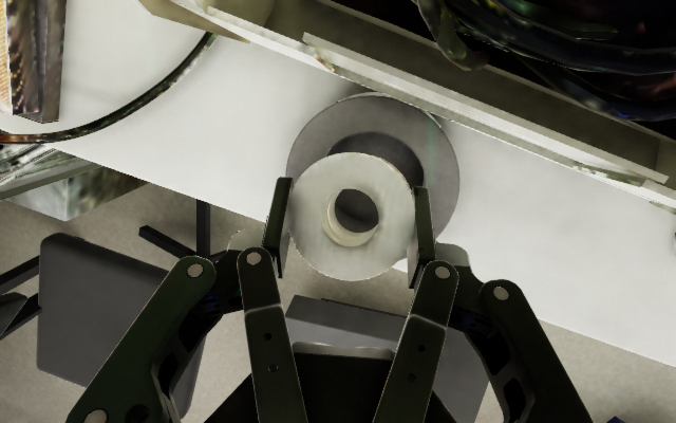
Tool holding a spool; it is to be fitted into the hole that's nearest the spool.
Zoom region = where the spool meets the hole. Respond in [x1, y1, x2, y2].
[290, 30, 570, 310]
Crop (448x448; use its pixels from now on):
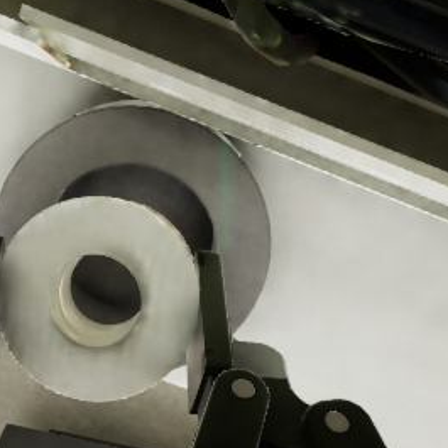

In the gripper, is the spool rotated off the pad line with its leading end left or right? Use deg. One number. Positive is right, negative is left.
9

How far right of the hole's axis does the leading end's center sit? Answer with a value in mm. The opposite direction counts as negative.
-2.0

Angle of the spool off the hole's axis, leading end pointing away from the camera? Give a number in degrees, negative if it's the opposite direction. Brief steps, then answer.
If it were straight, the spool would be seen about 20° from end-on
It's seen about 9° from end-on
Its tail end leans 20 - 9 = 11° closer to the camera, so its leading end points farther from the camera
Final answer: 11

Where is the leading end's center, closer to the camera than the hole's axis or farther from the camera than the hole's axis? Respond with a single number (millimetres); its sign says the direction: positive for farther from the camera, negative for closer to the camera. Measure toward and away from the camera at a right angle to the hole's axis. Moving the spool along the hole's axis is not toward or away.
9.8

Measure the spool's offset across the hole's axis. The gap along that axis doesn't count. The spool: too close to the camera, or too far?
Too far

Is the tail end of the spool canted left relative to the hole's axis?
Yes
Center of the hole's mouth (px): (126, 250)
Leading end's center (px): (108, 286)
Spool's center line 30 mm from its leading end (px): (94, 300)
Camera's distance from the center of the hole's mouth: 19.6 cm
